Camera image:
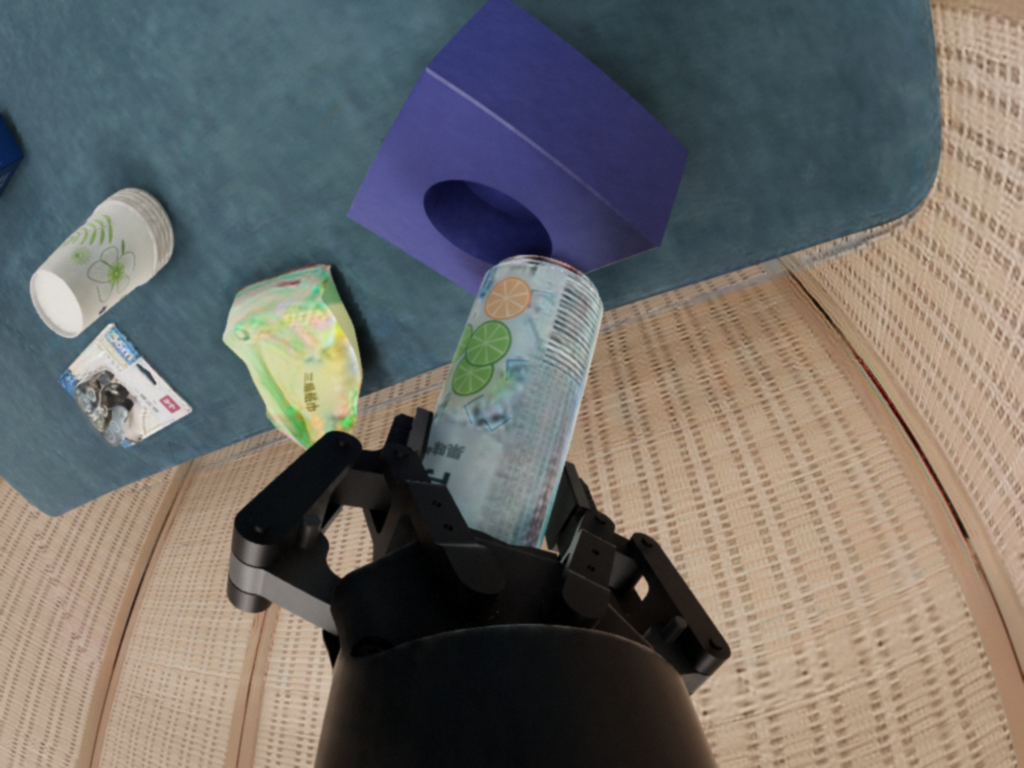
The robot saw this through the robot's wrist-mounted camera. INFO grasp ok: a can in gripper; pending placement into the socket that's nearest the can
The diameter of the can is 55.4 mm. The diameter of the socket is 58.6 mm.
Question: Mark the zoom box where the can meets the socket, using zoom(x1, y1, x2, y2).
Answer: zoom(320, 40, 810, 530)
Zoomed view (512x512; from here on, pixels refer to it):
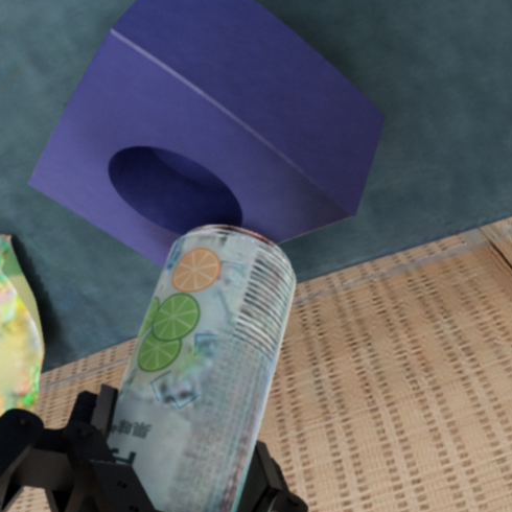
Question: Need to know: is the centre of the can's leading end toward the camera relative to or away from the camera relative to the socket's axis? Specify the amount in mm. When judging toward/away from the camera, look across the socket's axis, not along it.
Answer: away, 19.0 mm
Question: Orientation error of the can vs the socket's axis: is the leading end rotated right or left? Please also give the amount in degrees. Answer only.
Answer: left, 5.4 deg
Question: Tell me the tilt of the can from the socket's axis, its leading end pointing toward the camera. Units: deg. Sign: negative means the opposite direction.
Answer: -5.5
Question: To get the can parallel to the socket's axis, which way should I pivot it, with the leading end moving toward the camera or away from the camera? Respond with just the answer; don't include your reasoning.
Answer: toward
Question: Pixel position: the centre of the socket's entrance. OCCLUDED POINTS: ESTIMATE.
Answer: (173, 196)
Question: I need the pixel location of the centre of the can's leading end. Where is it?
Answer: (235, 259)
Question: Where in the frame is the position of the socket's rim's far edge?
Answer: (163, 228)
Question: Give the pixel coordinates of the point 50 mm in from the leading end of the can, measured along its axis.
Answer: (203, 364)
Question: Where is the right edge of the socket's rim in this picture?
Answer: (239, 228)
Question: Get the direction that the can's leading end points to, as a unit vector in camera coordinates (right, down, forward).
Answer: [0.28, -0.90, 0.33]
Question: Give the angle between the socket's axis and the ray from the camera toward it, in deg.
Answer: 60.2 deg
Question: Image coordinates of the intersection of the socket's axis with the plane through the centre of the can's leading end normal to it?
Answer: (169, 204)
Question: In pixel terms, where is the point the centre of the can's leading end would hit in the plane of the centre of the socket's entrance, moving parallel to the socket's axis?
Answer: (238, 252)
